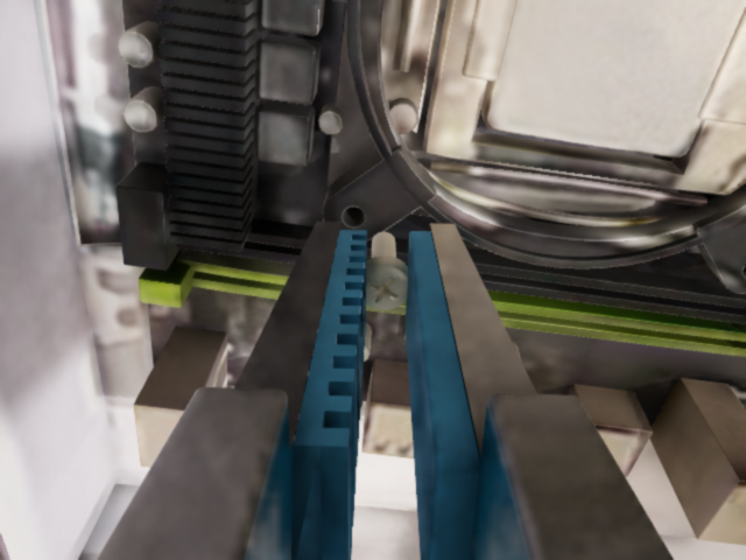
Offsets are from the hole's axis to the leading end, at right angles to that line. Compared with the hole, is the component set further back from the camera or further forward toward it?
Further forward
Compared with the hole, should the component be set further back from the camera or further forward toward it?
Further back
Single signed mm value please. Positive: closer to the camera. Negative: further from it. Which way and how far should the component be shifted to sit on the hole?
-2.7
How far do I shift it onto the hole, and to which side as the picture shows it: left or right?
5.7 mm to the left
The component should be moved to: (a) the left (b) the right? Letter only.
a
